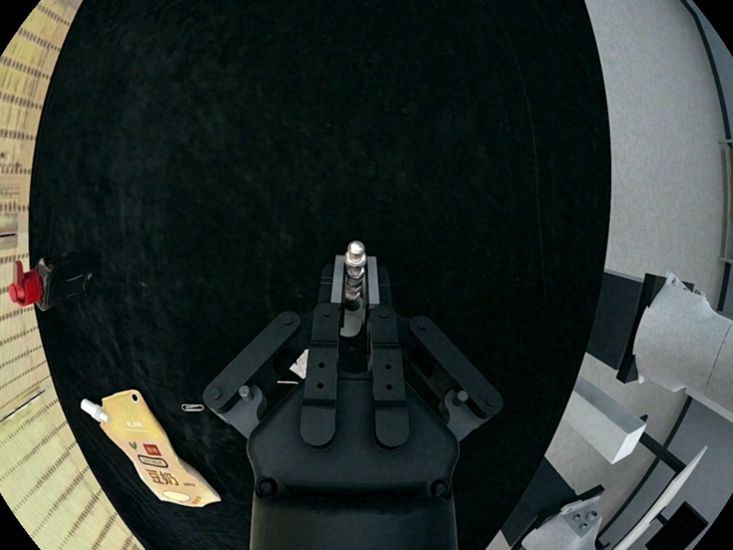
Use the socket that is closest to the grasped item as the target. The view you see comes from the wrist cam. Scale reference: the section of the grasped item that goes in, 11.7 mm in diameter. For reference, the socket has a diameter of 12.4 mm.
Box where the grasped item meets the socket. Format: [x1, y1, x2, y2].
[310, 220, 420, 330]
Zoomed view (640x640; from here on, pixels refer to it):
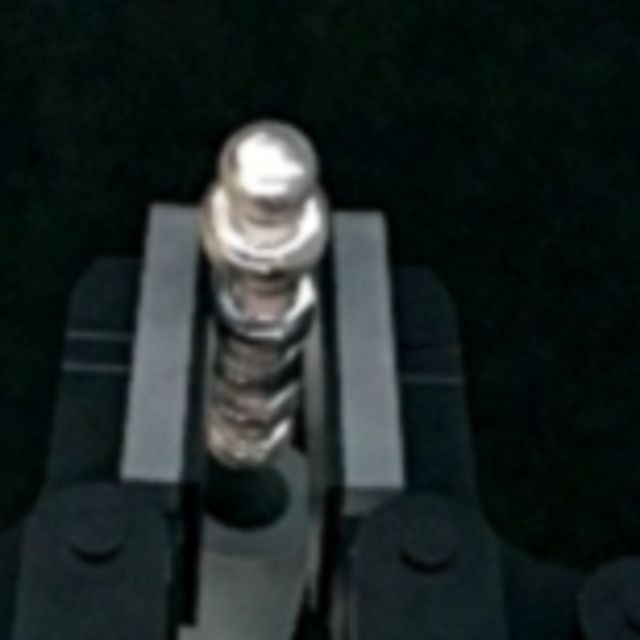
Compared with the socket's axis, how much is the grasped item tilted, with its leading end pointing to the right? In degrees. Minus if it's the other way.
2
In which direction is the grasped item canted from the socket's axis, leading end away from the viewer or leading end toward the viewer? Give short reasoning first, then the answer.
If it were straight, the grasped item would be seen about 42° from end-on
It's seen about 17° from end-on
Its tail end leans 42 - 17 = 25° toward the viewer, so its leading end points away from the viewer
So: Away
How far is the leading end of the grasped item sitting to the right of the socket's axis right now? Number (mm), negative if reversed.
-0.9
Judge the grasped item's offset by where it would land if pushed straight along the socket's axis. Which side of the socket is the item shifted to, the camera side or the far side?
The far side, 5.3 mm.
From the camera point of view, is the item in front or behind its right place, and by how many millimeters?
Behind, 5.3 mm
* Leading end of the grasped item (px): (248, 429)
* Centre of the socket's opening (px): (242, 492)
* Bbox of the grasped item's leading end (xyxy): [203, 386, 293, 473]
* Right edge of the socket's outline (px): (290, 502)
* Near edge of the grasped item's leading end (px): (240, 472)
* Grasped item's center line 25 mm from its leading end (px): (253, 366)
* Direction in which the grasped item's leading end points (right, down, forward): [-0.07, 0.35, 0.94]
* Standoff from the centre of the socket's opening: 6.2 mm
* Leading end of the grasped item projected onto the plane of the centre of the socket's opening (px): (242, 460)
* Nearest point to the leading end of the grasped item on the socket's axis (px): (249, 461)
